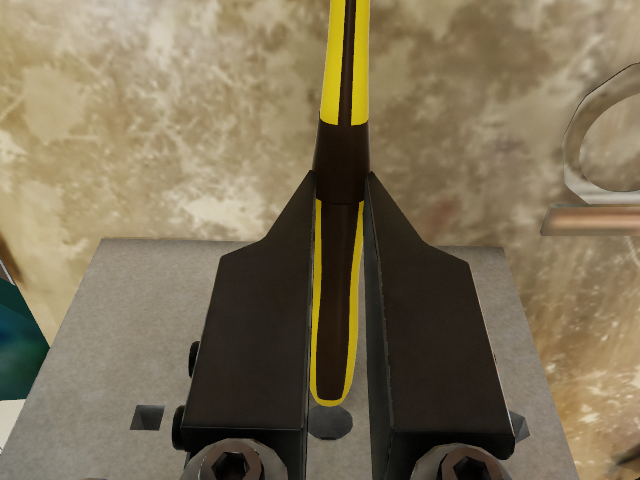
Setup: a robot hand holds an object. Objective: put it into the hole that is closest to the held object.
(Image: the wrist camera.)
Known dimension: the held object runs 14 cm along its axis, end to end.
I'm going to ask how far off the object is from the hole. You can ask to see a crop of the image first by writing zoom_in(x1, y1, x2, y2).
zoom_in(230, 310, 400, 480)
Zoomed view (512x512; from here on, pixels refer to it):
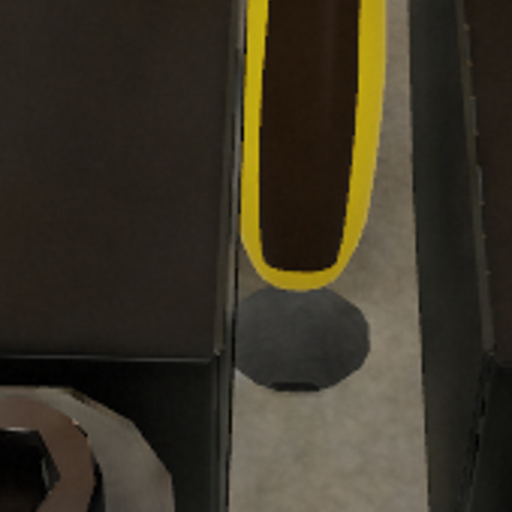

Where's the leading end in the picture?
(297, 277)

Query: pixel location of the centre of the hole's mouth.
(296, 336)

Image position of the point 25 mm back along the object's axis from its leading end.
(308, 75)

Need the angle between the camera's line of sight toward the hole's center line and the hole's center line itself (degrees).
33°

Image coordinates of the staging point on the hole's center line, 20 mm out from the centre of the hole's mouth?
(301, 183)

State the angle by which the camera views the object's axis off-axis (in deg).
36°

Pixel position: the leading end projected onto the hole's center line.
(296, 330)

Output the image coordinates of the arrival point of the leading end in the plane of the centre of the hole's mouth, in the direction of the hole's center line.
(297, 284)

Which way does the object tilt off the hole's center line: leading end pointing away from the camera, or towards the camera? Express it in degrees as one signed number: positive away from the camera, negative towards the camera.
-1

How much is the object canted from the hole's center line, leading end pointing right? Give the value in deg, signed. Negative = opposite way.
-1

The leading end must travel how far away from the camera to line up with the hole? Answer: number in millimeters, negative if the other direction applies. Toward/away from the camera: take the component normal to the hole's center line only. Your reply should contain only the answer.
-5

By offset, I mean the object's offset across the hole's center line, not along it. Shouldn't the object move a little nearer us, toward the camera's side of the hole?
Yes
